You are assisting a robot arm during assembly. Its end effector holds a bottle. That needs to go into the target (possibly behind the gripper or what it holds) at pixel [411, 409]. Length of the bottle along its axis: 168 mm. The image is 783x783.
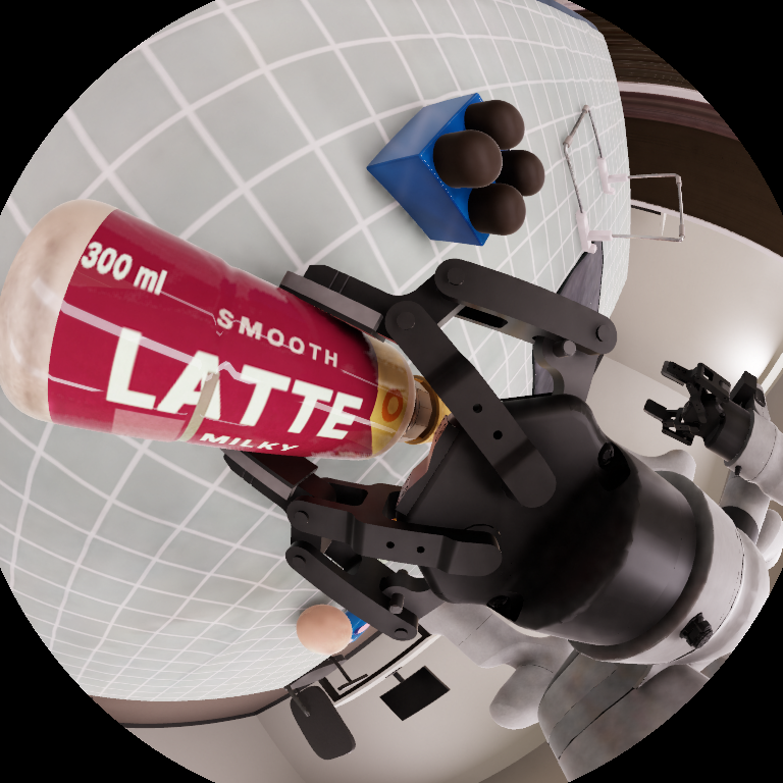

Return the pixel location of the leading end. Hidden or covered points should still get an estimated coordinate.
(403, 410)

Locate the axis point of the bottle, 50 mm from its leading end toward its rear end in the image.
(340, 392)

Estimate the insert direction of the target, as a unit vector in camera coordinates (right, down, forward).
[0.71, 0.06, 0.70]

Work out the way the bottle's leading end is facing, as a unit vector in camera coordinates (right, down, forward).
[0.56, 0.20, 0.80]

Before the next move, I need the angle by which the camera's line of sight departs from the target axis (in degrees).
42°

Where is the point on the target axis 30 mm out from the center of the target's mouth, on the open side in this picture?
(372, 408)

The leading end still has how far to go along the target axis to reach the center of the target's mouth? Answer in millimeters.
10.0 mm

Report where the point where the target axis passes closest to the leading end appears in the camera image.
(399, 409)

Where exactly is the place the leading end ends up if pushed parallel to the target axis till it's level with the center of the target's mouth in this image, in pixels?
(415, 410)

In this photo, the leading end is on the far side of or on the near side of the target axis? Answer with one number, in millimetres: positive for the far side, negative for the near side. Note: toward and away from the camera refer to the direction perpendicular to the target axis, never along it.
-3.1

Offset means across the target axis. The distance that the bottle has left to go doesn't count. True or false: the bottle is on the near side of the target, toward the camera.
True

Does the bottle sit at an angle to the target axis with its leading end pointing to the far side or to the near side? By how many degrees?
Far side, 11°

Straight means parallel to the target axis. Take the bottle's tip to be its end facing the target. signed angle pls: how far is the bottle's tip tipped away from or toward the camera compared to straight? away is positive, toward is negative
+11°

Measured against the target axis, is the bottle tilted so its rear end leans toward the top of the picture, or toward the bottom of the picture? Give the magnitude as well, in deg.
Up, 8°
